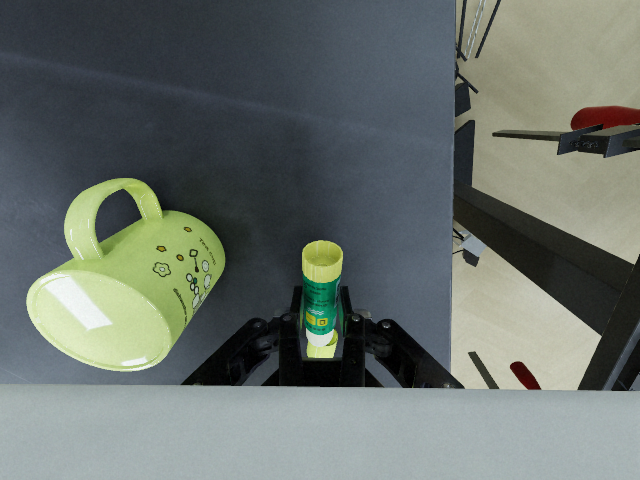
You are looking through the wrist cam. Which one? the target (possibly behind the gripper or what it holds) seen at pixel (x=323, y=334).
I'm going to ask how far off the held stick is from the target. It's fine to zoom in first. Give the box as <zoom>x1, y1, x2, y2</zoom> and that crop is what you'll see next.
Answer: <zoom>270, 230, 410, 370</zoom>
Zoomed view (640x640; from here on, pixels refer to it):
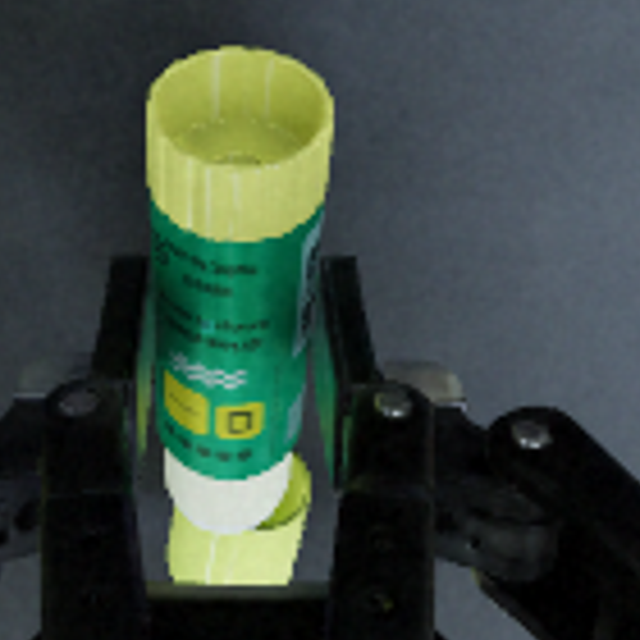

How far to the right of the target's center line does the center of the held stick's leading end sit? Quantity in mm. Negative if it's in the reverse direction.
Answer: -4.3

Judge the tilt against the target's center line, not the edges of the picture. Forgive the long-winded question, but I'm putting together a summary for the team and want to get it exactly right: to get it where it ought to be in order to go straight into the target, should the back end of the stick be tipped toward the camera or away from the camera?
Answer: Away

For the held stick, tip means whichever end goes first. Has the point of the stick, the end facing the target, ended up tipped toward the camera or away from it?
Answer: Away from it

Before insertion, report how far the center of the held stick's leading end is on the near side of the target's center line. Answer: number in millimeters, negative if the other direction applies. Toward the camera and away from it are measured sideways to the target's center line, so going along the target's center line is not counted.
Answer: 12.0

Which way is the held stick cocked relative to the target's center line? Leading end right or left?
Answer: right

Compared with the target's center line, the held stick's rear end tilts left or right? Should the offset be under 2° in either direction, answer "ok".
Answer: left
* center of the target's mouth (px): [246, 477]
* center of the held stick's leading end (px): [226, 480]
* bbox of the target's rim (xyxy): [188, 431, 303, 526]
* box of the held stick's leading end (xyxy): [170, 430, 282, 535]
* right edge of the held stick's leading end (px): [282, 491]
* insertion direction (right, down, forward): [-0.14, 0.89, 0.44]
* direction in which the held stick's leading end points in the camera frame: [-0.02, 0.79, 0.61]
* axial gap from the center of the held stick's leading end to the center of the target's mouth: 10.2 mm
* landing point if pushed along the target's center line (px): [219, 513]
